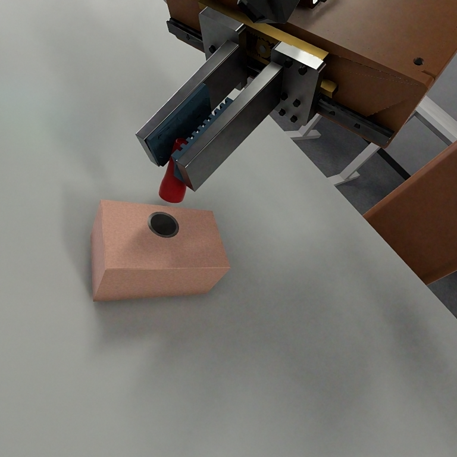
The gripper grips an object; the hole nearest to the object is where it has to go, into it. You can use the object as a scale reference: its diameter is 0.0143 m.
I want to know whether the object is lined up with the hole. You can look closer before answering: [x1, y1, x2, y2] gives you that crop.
[100, 110, 240, 250]
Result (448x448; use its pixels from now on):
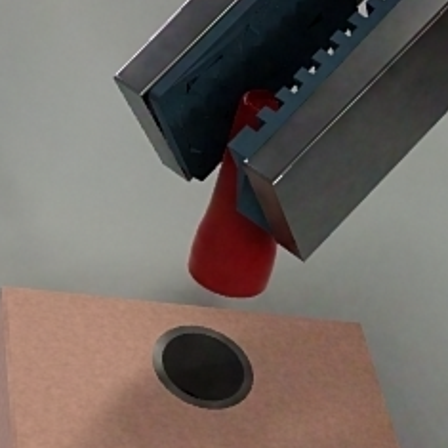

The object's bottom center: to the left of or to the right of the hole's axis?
Left

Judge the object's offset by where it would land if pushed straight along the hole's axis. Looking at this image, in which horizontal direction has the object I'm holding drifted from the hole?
To the left.

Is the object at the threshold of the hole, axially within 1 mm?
No

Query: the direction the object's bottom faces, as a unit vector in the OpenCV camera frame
[-0.33, 0.74, 0.58]

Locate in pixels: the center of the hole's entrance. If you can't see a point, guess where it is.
(203,366)

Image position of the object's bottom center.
(228,274)

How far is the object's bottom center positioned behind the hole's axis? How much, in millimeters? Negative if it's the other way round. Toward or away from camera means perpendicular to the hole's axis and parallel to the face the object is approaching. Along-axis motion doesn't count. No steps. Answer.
+4.9

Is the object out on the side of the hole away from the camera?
Yes

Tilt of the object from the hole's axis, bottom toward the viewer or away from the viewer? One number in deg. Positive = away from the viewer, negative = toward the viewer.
-8.1

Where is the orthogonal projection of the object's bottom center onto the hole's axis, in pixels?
(238,301)

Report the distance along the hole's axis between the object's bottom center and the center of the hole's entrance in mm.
18.6 mm
